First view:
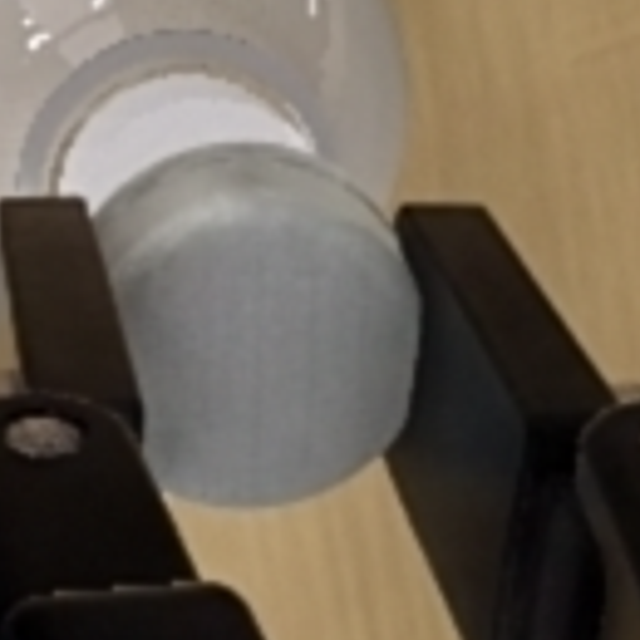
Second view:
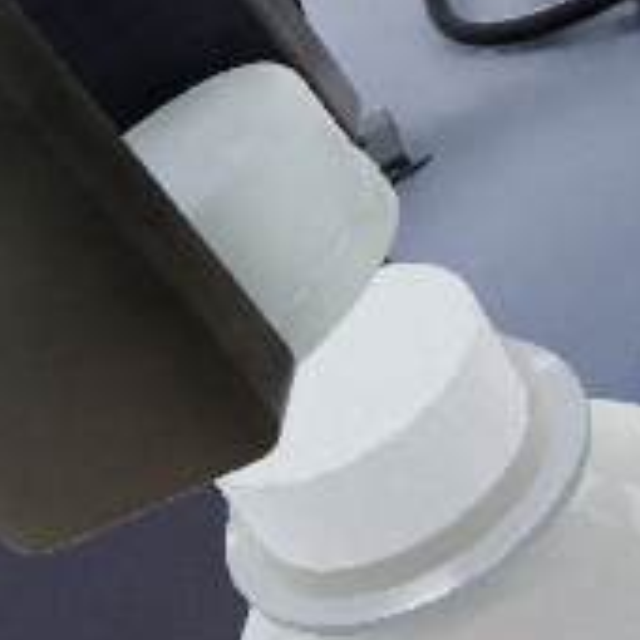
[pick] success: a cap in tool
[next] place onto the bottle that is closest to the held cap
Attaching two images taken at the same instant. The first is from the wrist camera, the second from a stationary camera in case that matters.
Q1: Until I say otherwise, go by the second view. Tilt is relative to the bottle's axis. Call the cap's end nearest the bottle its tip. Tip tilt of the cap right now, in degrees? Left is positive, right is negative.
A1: -5°
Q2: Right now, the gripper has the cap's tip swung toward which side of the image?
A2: Right
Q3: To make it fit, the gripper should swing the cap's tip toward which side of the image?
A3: Left
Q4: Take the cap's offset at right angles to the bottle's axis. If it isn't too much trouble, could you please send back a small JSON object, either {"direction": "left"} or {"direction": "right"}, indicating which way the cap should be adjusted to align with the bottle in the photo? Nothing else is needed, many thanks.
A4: {"direction": "right"}
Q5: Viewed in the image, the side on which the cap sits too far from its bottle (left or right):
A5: Left
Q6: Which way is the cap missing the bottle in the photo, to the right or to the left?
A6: It's missing it to the left.
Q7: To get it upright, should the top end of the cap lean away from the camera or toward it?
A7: toward
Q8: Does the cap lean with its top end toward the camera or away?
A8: away
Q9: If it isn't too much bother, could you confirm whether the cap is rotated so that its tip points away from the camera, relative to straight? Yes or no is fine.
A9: No
